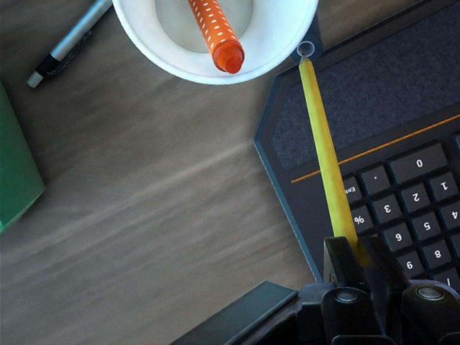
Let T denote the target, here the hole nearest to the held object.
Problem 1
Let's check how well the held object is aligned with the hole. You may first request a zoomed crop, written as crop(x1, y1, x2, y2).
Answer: crop(270, 0, 370, 100)
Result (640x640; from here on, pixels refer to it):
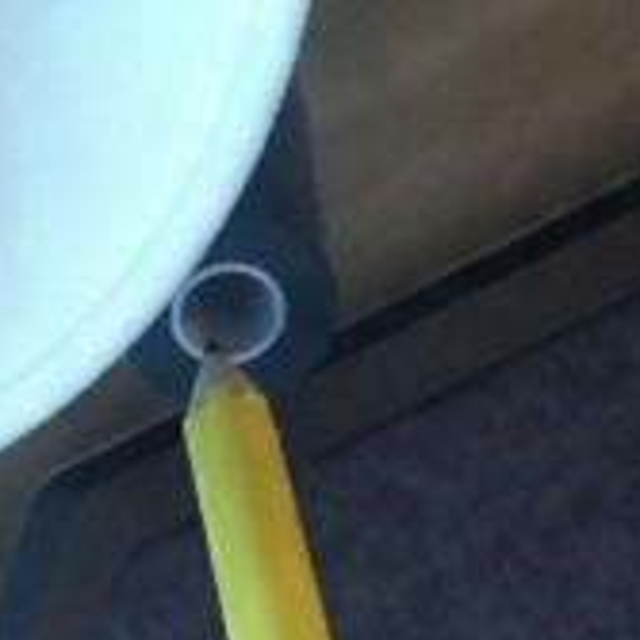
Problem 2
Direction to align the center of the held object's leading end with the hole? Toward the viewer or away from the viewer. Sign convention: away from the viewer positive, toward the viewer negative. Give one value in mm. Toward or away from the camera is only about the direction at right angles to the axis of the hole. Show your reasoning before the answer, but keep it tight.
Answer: Leading end at (209, 342), hole at (228, 314)
Gap along the axis ≈ 0.9 mm
Pushed straight in, it lands at (209, 336)
Its miss has a component of 19.0 px away from the viewer
Scale that way ≈ 10.25 px/mm
Offset = 19.0 / 10.25 = 1.9 mm
So: -1.9
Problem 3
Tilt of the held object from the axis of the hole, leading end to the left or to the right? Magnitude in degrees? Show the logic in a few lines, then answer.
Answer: Leading end at (209, 342)
30 mm back along its center line: (248, 506)
If it were straight, that would be at (231, 545)
The difference has a component of 20.5 px to the right
At about 12.93 px/mm, that's 20.5 / 12.93 = 1.6 mm
Its back end leans asin(1.6 / 30) = 3° that way, so its leading end points to the left
So: left, 3 deg
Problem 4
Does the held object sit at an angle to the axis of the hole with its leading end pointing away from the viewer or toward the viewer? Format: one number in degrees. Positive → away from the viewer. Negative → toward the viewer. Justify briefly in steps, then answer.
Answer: If it were straight, the held object would be seen about 32° from end-on
It's seen about 26° from end-on
Its back end leans 32 - 26 = 6° toward the viewer, so its leading end points away from the viewer
So: 6
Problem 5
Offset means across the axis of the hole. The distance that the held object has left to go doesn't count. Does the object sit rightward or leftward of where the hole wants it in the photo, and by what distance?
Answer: Leftward, 1.8 mm
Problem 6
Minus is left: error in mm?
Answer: -1.8 mm
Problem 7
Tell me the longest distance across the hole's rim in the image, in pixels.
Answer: 99 px
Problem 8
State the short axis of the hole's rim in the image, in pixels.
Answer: 84 px
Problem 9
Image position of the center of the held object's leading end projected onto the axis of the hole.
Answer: (228, 320)
